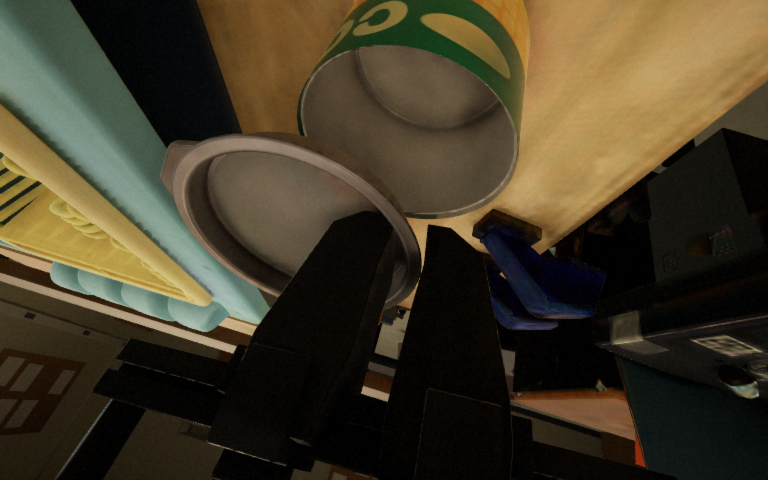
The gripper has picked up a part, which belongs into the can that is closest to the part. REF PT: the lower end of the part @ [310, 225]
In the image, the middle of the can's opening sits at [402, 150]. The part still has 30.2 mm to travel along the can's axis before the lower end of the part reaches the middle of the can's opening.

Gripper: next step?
Swing the part's tail end 10.4° further from the camera, pivoting on its leading end. Shift the part 16.9 mm to the right and 8.5 mm nearer to the camera. Then push it straight in.
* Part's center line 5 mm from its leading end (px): [303, 238]
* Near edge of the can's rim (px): [450, 59]
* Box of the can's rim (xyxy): [303, 45, 513, 213]
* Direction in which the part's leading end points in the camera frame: [0.23, -0.75, 0.62]
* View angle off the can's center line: 46.7°
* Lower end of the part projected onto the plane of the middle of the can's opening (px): [345, 146]
